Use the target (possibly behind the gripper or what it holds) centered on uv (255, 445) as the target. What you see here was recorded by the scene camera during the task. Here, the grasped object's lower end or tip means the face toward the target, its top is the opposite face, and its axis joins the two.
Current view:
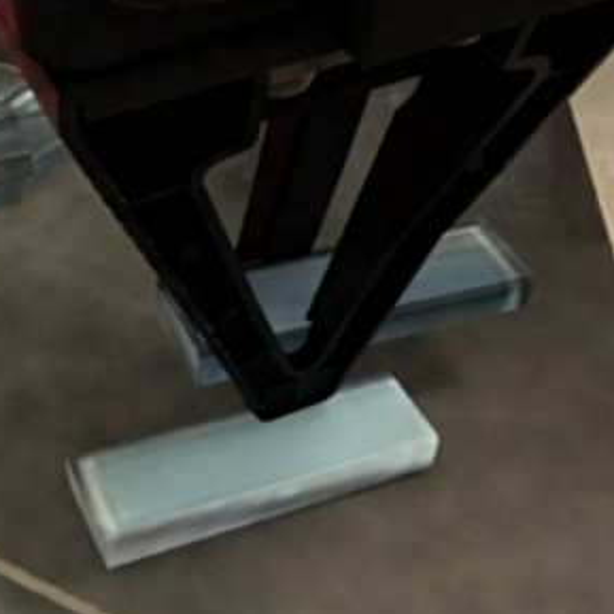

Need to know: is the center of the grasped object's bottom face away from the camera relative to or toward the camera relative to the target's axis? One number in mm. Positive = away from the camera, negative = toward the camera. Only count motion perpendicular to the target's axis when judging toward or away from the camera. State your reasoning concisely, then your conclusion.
Lower end at [344, 309], target at [255, 445]
Gap along the axis ≈ 9.8 mm
Pushed straight on, it lands at [337, 355]
Its miss has a component of 98.4 px away from the camera
Scale that way ≈ 4.03 px/mm
Offset = 98.4 / 4.03 = 24.4 mm
Final answer: 24.4
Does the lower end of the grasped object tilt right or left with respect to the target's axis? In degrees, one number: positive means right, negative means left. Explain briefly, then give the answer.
Lower end at [344, 309]
10 mm back along its center line: [356, 259]
If it were straight, that would be at [351, 258]
The difference has a component of 4.8 px right
At about 6.22 px/mm, that's 4.8 / 6.22 = 0.8 mm
Its top leans asin(0.8 / 10) = 5° that way, so its lower end points left
Final answer: -5
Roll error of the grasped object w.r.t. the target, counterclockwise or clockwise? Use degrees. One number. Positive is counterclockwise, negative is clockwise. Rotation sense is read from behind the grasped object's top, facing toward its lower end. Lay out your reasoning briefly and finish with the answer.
Across its lower end, its midline runs from [173, 347] to [495, 276]
Matched to the target, that would run from [172, 345] to [496, 278]
So it's rolled about 1° counterclockwise
Final answer: 1
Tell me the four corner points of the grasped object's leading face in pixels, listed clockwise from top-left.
[151, 310], [467, 245], [523, 309], [196, 387]
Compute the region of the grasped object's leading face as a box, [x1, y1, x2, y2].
[151, 245, 523, 387]
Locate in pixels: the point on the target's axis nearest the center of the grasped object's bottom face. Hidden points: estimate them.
[258, 400]
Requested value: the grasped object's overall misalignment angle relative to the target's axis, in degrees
5°
